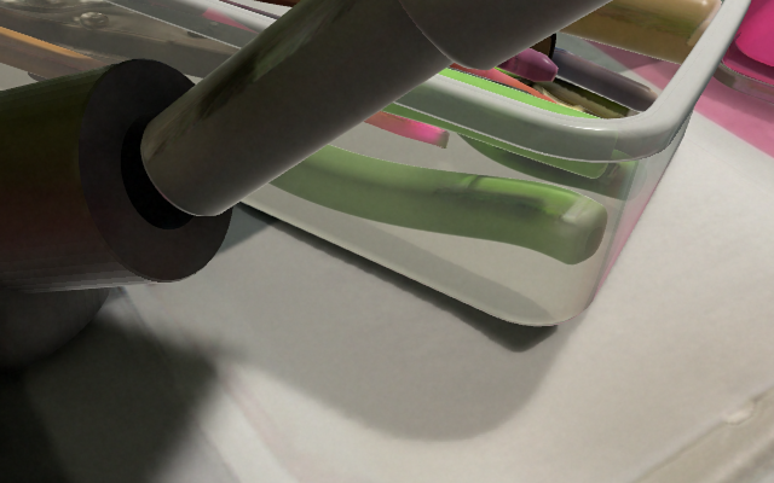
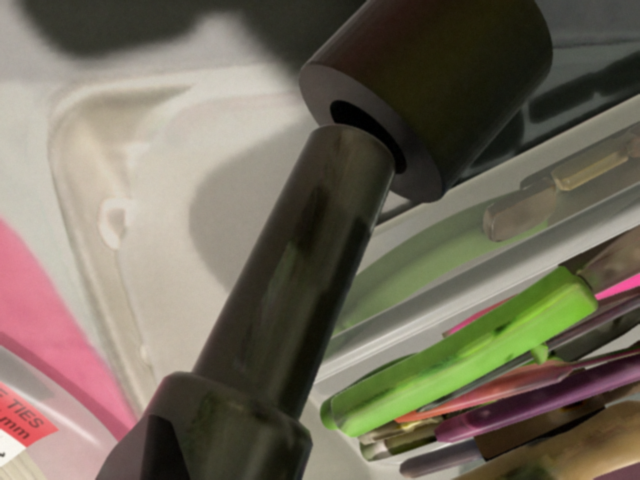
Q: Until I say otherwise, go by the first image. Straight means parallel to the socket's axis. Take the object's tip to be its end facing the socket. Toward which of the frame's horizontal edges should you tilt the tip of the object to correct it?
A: Toward the top edge
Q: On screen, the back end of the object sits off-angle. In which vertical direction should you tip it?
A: Down
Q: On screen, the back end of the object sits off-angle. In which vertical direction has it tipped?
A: Up
